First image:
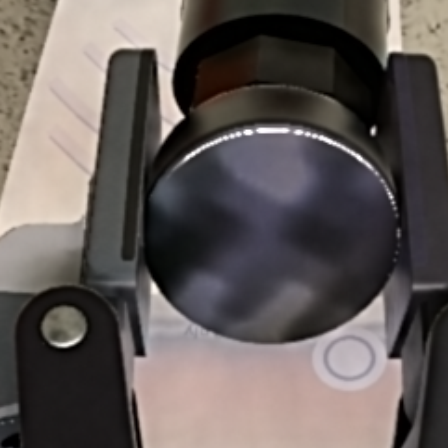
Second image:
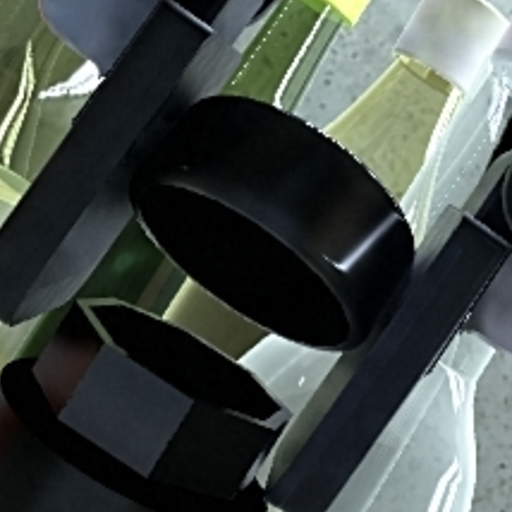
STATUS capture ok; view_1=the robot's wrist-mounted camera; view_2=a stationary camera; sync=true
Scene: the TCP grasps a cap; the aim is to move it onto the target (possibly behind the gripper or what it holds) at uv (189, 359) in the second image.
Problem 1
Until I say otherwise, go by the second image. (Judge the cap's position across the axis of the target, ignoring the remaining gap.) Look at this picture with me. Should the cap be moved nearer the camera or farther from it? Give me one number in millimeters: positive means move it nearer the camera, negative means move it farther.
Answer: +2.9 mm
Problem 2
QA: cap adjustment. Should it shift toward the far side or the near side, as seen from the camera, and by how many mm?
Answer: Near side, 2.9 mm
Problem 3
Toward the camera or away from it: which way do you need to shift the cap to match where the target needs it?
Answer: Toward
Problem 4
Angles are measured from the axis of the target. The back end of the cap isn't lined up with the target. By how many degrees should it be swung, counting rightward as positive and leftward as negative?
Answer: -4°
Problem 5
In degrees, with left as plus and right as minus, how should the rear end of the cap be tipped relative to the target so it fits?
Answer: +4°
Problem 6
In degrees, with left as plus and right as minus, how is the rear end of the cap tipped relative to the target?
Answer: -4°
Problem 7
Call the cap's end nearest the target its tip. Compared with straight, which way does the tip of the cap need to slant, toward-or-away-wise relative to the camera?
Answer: Away from the camera
